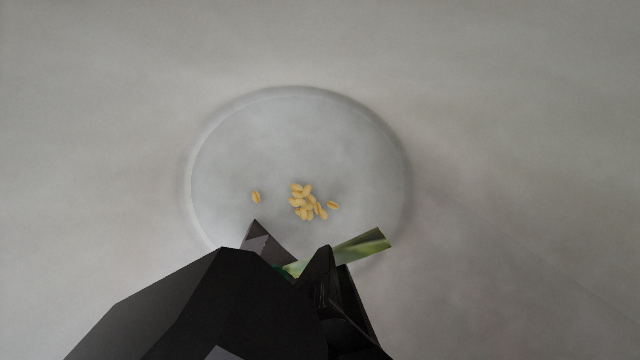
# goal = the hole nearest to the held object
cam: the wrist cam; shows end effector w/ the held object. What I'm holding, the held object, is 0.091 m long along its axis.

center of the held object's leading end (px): [288, 271]
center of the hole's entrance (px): [280, 274]
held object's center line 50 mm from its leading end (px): [336, 253]
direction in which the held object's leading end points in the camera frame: [-0.83, 0.45, 0.32]
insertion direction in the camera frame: [-0.84, 0.32, 0.44]
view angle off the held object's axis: 53°
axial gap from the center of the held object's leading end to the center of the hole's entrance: 1.4 mm
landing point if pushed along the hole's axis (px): [287, 271]
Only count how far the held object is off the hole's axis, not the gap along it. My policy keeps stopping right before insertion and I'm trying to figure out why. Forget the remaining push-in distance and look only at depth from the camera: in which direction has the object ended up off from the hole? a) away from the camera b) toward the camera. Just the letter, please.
a
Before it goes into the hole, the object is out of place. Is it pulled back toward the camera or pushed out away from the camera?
Pushed out
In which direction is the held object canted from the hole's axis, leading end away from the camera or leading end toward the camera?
toward
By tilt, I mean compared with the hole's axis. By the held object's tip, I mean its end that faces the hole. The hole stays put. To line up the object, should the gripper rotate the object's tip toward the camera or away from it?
Rotate the tip 3° away from the camera.
